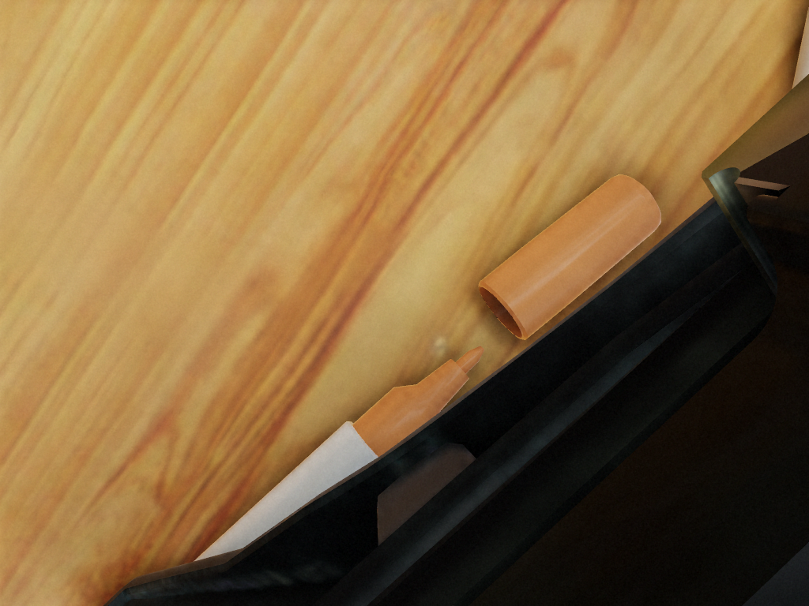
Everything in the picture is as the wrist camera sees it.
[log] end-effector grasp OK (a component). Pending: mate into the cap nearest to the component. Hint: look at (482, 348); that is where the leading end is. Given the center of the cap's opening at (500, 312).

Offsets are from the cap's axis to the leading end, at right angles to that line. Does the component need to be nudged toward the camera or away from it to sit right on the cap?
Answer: Away from it

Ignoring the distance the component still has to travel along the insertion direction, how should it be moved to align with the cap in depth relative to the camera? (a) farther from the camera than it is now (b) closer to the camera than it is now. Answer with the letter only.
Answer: a

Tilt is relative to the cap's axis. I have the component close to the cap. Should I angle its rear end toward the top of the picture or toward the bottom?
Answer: Top

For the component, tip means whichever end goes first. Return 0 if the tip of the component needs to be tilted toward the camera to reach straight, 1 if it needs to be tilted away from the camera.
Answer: 1

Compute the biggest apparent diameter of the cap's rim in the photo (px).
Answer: 65

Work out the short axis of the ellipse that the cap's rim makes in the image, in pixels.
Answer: 12

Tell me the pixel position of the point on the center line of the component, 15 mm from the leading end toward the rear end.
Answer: (414, 410)

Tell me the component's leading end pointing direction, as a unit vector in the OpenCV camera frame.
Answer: [0.74, -0.67, 0.07]

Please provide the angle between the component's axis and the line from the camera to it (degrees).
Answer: 84

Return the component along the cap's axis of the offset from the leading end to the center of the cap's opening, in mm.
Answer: 6.5

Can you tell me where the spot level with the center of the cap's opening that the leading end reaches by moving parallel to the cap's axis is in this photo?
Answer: (512, 323)

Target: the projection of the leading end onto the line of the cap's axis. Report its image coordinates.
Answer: (470, 336)
